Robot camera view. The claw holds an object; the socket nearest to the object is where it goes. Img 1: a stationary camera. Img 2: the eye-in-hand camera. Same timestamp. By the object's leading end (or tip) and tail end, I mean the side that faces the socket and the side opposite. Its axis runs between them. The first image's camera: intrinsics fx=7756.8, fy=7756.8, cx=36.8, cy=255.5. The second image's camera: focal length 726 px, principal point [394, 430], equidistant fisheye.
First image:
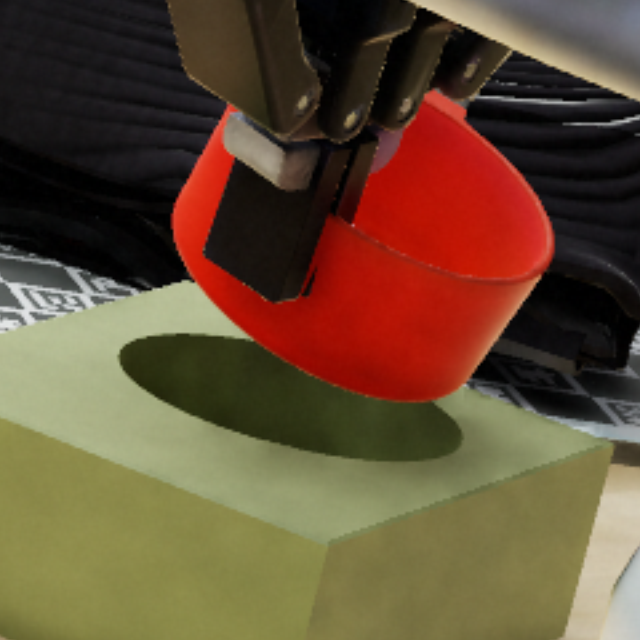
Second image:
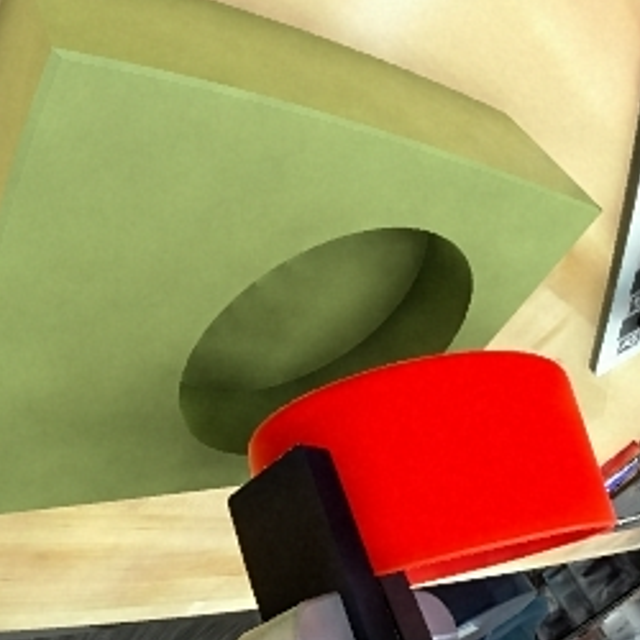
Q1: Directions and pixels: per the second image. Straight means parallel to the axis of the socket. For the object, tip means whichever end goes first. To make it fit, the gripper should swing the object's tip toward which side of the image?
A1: Left
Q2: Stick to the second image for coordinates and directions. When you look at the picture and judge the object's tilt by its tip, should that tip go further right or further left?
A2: The tip should go further left.
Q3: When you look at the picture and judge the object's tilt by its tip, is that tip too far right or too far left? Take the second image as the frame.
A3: The tip is too far right.
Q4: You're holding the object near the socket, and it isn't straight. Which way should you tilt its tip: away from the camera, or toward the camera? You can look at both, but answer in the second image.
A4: away
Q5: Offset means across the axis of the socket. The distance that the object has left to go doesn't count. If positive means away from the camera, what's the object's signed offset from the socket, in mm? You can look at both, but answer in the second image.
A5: +4 mm
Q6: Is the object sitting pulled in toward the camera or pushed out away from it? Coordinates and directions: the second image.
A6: Pushed out away from the camera, 4 mm.
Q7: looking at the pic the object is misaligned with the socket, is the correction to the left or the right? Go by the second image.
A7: to the left
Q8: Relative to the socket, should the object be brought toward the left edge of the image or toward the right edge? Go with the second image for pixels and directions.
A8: It should be brought toward the left edge.
